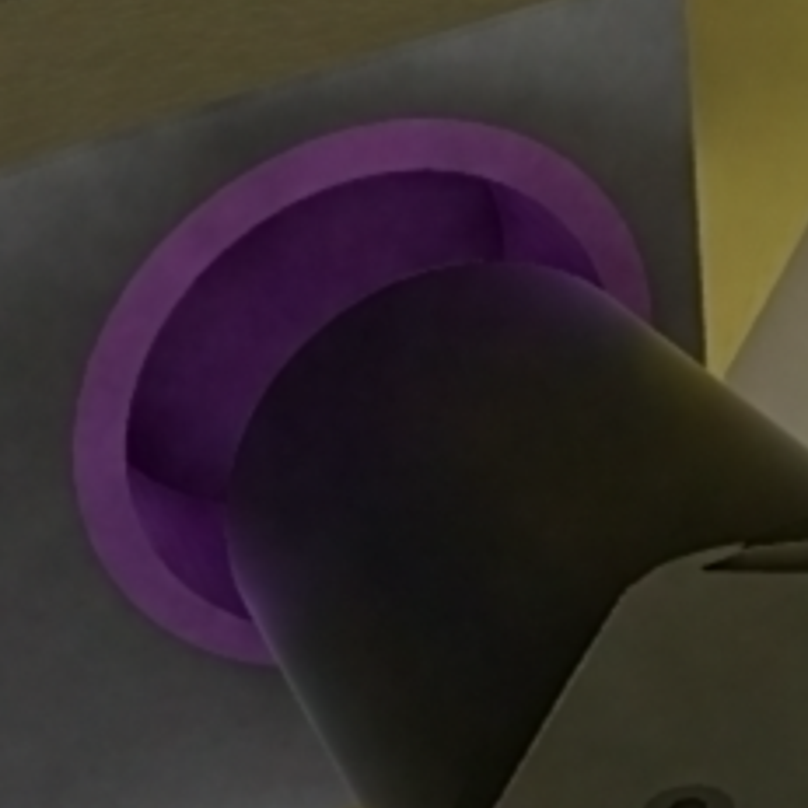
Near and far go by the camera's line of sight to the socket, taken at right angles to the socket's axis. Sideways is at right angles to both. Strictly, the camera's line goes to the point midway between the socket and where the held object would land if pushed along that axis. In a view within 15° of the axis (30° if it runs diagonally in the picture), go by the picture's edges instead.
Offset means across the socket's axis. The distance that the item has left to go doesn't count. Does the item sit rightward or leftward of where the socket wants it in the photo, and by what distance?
Rightward, 1.7 mm
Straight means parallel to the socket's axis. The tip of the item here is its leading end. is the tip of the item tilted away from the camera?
yes
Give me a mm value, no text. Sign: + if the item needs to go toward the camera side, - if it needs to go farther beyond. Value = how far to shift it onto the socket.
7.9
